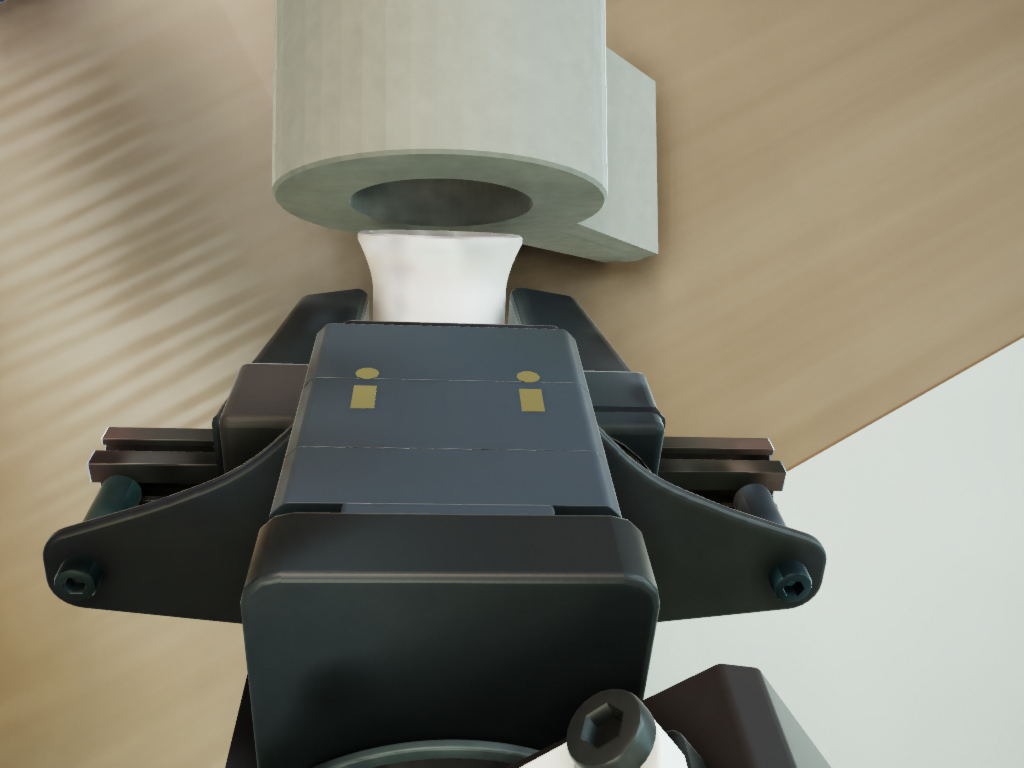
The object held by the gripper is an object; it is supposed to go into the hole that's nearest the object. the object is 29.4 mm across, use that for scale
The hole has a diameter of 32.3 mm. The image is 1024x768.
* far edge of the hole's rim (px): (441, 226)
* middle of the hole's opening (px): (441, 204)
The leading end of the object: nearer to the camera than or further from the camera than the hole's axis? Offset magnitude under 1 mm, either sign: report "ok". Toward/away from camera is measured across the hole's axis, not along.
further
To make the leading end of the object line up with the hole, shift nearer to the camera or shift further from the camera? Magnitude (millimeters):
2.5 mm nearer
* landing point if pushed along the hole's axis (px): (440, 208)
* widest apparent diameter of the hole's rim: 183 px
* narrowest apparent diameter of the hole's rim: 48 px
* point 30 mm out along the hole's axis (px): (441, 373)
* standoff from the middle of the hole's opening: 4.5 mm
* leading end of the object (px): (440, 233)
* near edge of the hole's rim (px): (441, 178)
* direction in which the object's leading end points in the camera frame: [0.03, -0.98, -0.19]
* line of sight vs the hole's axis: 75°
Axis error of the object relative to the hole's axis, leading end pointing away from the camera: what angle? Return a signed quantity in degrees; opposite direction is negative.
-15
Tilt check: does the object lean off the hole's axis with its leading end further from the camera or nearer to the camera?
nearer
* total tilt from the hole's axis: 15°
